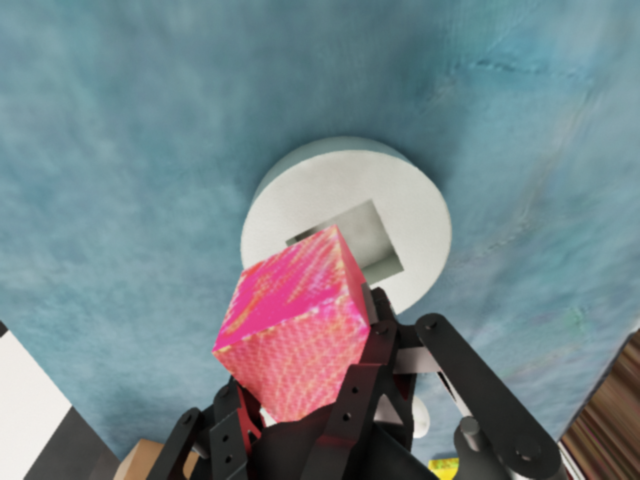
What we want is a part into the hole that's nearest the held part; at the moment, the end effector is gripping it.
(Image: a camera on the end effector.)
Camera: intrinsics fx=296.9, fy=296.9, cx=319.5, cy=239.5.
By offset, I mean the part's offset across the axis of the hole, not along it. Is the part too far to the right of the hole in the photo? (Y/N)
N
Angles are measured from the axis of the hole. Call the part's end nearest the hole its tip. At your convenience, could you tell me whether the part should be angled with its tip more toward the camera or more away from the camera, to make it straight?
Toward
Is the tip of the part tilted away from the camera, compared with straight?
Yes
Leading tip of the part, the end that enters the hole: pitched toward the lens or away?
Away
